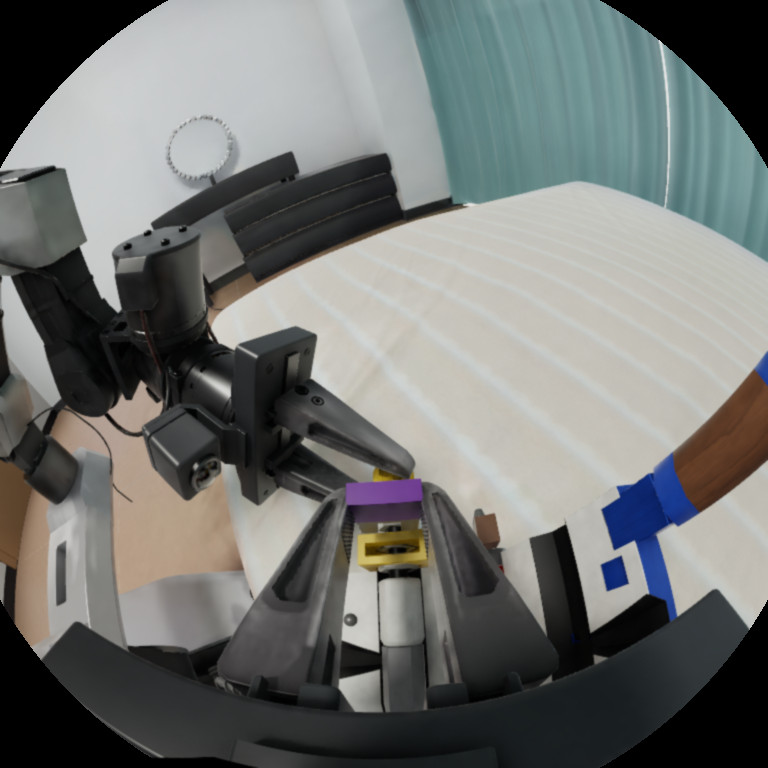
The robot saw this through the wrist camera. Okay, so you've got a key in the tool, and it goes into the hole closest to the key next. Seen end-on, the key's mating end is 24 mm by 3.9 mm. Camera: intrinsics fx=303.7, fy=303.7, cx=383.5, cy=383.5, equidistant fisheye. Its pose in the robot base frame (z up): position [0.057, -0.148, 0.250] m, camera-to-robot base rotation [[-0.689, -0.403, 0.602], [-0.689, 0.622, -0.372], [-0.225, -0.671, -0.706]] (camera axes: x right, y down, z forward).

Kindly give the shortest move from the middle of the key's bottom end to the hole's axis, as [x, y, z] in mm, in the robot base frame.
[-4.2, 5.3, 0.0]

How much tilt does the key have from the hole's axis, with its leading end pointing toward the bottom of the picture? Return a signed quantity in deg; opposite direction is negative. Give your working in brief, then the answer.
Leading end at (389, 529)
30 mm back along its center line: (386, 506)
If it were straight, that would be at (371, 507)
The difference has a component of 0.5 px toward the top of the picture
At about 2.63 px/mm, that's 0.5 / 2.63 = 0.2 mm
Its rear end leans asin(0.2 / 30) = 0° that way
Answer: 0

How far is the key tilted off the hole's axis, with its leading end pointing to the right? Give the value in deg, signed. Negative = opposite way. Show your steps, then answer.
Leading end at (389, 529)
30 mm back along its center line: (386, 506)
If it were straight, that would be at (371, 507)
The difference has a component of 14.0 px to the right
At about 2.81 px/mm, that's 14.0 / 2.81 = 5.0 mm
Its rear end leans asin(5.0 / 30) = 10° that way, so its leading end points to the left
Answer: -10

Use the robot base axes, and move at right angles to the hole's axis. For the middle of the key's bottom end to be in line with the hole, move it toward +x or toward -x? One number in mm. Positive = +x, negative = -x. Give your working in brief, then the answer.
Move to the right ≈ -0.8 mm, along [-0.71, -0.71, 0.00]
Move toward the bottom of the picture ≈ 6.7 mm, along [-0.71, 0.71, 0.00]
x: -0.8 × -0.71 + 6.7 × -0.71 = -4.2 mm
Answer: -4.2

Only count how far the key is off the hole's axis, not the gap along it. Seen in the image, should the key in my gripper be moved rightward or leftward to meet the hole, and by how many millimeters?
Leftward, 0.8 mm

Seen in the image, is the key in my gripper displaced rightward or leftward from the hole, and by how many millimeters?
Rightward, 0.8 mm

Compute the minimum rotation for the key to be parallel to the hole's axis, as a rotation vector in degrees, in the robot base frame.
[-7, 6, 0]

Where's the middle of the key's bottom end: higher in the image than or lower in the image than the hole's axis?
Higher

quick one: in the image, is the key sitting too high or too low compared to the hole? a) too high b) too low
a
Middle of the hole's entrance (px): (391, 548)
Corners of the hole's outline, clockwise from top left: (365, 543), (418, 538), (420, 551), (365, 556)
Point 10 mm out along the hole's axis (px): (386, 543)
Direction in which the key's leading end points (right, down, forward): [0.06, 0.69, 0.72]
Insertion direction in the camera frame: [0.23, 0.67, 0.71]
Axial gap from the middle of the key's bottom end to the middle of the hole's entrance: 7.4 mm
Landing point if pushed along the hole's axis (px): (393, 534)
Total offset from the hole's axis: 6.7 mm
